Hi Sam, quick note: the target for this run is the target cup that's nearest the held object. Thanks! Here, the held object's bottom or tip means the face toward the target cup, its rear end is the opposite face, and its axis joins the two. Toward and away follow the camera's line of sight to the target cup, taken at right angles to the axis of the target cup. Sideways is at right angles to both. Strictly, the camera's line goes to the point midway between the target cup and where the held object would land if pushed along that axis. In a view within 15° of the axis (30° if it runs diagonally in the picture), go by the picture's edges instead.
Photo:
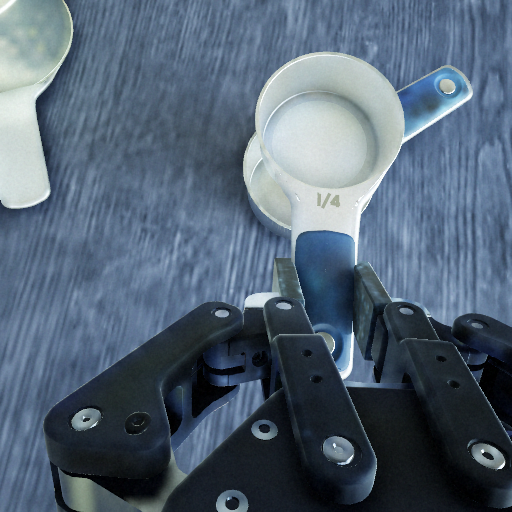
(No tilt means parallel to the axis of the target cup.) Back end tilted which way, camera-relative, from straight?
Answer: Toward the camera.
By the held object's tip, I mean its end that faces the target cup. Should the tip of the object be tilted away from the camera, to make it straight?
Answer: No
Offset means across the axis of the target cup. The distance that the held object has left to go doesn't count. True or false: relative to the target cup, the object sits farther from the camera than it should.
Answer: True
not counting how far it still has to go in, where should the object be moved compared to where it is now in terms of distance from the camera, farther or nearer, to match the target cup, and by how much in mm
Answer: nearer, 5.0 mm
